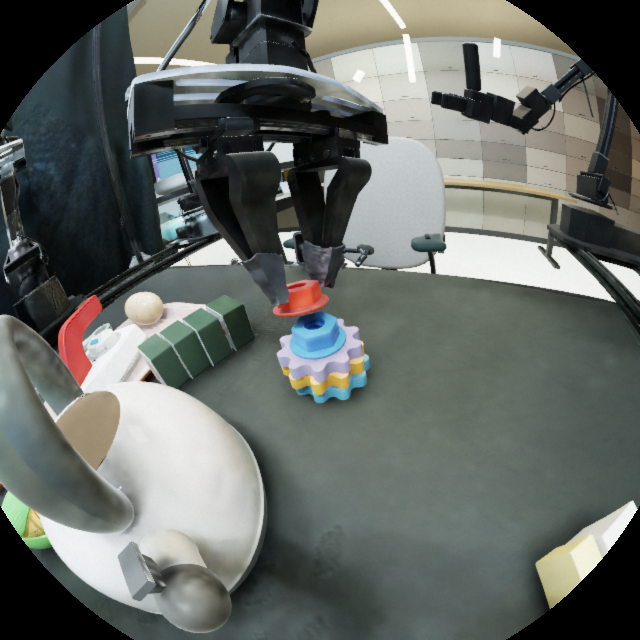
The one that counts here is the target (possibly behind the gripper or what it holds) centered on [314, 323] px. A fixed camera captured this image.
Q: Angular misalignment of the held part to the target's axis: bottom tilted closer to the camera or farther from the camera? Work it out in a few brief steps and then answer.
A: If it were straight, the held part would be seen about 61° from end-on
It's seen about 73° from end-on
Its top leans 73 - 61 = 12° farther from the camera, so its bottom points closer to the camera
Answer: Closer
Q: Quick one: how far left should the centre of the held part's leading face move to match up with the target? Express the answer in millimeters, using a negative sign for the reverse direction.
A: -5.4
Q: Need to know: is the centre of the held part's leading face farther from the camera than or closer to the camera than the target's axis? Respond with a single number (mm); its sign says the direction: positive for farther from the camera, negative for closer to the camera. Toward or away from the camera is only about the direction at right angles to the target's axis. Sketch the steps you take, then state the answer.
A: Bottom at (301, 306), target at (314, 323)
Gap along the axis ≈ 5.7 mm
Pushed straight on, it lands at (302, 314)
Its miss has a component of 11.2 px farther from the camera
Scale that way ≈ 0.88 px/mm
Offset = 11.2 / 0.88 = 12.7 mm
Answer: 12.7
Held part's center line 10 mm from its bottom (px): (297, 290)
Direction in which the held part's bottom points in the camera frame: [0.20, 0.91, 0.35]
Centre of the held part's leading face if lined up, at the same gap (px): (312, 314)
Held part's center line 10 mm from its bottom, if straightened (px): (297, 291)
